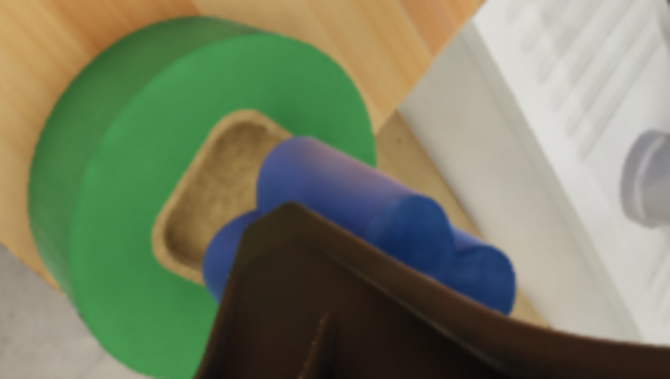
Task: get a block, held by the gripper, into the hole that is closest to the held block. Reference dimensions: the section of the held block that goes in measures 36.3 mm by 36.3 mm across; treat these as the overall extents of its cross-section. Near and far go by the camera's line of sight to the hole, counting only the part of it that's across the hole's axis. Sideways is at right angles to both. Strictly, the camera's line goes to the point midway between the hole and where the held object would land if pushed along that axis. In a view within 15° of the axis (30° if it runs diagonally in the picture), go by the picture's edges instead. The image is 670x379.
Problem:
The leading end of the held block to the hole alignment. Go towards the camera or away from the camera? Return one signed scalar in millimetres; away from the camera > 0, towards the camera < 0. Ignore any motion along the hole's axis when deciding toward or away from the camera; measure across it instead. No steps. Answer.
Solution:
11.5
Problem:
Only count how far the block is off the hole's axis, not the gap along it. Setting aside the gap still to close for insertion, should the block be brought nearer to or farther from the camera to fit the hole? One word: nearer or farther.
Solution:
farther
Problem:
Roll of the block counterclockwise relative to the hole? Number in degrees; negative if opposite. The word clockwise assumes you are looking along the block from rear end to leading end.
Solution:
-2
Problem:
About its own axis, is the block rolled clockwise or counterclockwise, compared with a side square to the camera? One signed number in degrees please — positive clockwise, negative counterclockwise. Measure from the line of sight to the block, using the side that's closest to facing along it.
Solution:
-4
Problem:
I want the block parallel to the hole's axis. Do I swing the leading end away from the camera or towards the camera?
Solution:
towards
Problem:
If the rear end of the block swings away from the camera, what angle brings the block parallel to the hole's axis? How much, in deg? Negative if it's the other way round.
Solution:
8
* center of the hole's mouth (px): (246, 206)
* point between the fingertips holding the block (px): (337, 263)
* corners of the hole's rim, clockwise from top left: (236, 107), (329, 171), (256, 300), (148, 247)
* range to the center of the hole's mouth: 19.3 cm
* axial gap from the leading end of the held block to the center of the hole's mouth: 36.4 mm
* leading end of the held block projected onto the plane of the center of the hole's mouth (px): (218, 182)
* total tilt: 9°
